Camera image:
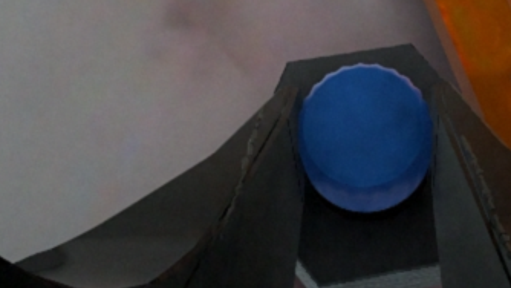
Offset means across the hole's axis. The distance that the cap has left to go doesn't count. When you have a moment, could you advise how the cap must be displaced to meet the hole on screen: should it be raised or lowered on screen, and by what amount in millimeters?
Raised, 1 mm
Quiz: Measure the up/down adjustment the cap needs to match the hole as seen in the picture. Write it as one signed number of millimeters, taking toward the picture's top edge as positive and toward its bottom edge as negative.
+1 mm
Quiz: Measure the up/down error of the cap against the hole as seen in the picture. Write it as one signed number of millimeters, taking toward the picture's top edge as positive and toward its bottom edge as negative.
-1 mm
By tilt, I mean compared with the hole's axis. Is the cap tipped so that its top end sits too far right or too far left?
left
